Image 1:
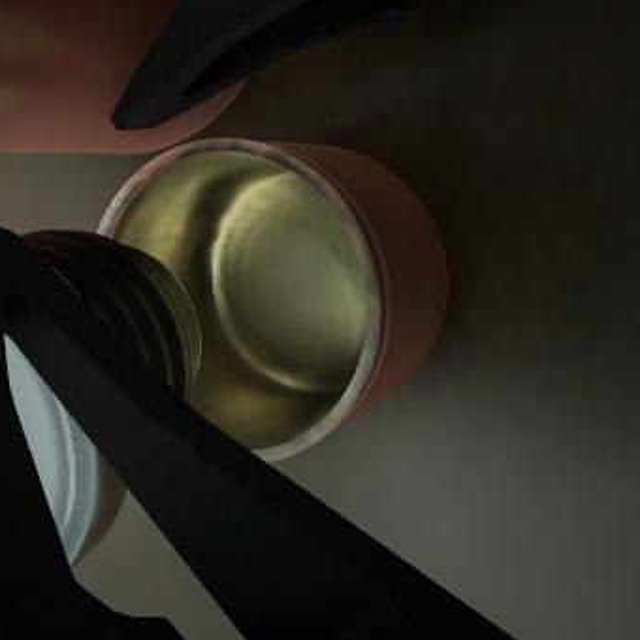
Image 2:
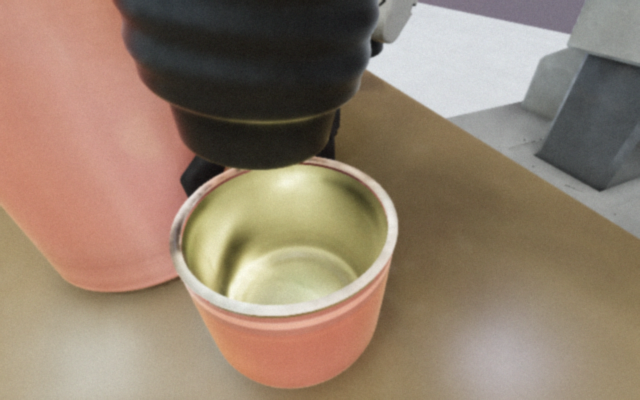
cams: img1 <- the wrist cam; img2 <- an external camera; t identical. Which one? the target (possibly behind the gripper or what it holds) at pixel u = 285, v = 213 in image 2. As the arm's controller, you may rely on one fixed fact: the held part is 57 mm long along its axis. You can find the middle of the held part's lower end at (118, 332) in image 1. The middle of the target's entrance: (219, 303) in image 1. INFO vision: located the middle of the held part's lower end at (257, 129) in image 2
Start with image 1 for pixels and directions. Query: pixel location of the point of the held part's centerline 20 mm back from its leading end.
(60, 362)
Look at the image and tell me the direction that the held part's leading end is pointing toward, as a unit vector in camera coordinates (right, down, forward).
[0.49, -0.20, 0.85]
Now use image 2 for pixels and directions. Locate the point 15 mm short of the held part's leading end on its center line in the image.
(255, 59)
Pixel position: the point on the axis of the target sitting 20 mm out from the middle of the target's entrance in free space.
(278, 153)
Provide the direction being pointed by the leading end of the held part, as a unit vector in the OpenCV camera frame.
[-0.12, 0.74, 0.67]
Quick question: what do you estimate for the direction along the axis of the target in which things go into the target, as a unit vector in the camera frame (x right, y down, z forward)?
[0.02, 0.77, 0.64]
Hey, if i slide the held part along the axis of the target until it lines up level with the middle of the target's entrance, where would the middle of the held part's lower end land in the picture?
(272, 222)
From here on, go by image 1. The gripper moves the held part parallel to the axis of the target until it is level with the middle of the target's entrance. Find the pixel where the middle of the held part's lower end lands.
(198, 312)
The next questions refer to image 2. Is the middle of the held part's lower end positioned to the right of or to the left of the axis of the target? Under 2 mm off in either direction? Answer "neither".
Left
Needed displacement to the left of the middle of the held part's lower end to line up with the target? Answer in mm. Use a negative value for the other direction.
-4
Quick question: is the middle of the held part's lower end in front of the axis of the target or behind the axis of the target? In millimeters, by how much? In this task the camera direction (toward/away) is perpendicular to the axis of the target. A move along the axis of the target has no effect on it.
3 mm in front
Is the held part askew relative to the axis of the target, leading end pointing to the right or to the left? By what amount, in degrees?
7° left
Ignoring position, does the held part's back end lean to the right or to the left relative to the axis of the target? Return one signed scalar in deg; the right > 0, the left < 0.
7
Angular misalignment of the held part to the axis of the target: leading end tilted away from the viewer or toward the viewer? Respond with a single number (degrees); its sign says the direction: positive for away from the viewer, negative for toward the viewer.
4
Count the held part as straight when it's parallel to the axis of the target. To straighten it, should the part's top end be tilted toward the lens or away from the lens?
Away from the lens, 4 degrees.
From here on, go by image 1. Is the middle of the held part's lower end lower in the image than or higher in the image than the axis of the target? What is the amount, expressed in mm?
1 mm lower
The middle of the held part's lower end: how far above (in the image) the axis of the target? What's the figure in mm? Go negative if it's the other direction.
-1
